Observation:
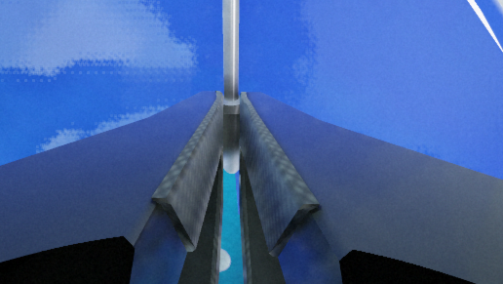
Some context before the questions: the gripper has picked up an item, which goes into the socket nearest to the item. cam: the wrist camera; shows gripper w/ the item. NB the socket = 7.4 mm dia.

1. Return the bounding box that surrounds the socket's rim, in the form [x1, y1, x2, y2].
[203, 248, 230, 270]
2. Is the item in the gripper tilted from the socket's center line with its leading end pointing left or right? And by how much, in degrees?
8.7 degrees right
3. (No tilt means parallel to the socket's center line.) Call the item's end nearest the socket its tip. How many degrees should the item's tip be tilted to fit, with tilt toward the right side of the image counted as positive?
-8.7°
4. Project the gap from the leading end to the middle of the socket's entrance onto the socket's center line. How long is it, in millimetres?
28.0 mm
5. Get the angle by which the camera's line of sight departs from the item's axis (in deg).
53.4
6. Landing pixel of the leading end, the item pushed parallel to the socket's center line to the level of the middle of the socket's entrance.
(217, 248)
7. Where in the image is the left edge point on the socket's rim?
(203, 255)
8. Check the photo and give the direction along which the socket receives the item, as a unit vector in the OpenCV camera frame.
[-0.10, 0.88, 0.47]
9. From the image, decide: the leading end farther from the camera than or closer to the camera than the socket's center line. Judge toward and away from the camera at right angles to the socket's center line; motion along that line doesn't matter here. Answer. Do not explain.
farther
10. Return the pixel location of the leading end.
(231, 171)
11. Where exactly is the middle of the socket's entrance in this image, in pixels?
(217, 259)
